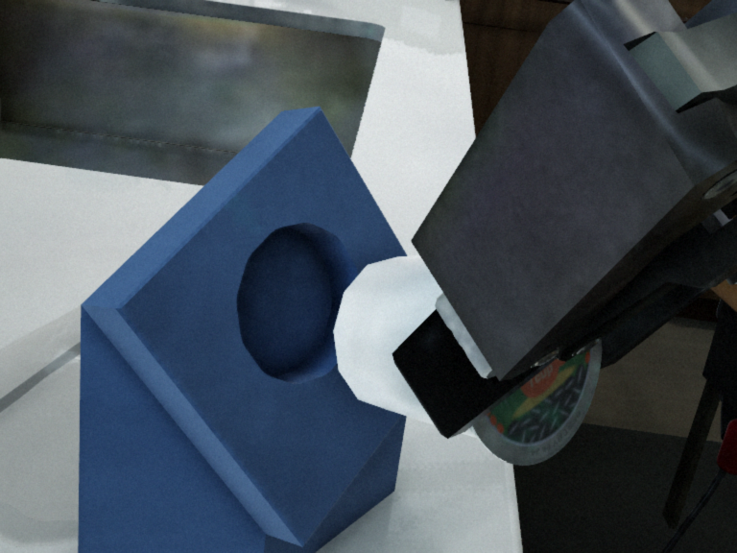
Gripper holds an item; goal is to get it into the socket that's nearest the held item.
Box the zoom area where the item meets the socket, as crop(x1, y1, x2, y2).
crop(180, 120, 540, 480)
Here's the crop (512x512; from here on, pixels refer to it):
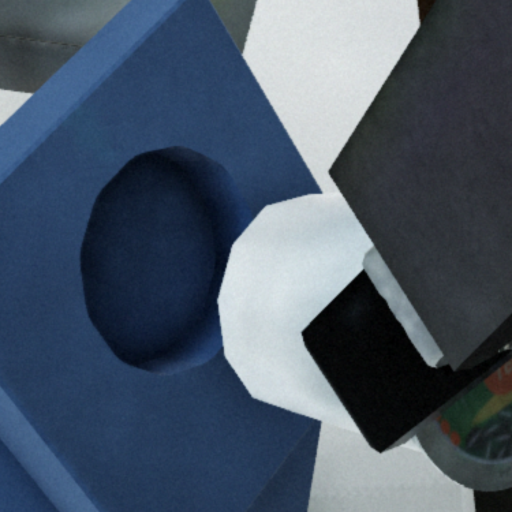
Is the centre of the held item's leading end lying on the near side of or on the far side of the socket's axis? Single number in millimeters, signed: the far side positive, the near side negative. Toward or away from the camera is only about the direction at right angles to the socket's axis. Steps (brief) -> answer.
Leading end at (294, 302), socket at (173, 260)
Gap along the axis ≈ 15.0 mm
Pushed straight in, it lands at (236, 296)
Its miss has a component of 66.7 px to the far side
Scale that way ≈ 4.25 px/mm
Offset = 66.7 / 4.25 = 15.7 mm
Answer: 15.7
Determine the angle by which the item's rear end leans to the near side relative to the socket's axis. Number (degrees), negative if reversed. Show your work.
If it were straight, the item would be seen about 45° from end-on
It's seen about 45° from end-on
Its rear end leans 45 - 45 = 0°
Answer: 0
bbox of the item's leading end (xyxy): [215, 196, 366, 409]
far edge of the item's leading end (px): (366, 308)
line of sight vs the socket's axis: 40°
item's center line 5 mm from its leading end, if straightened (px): (315, 304)
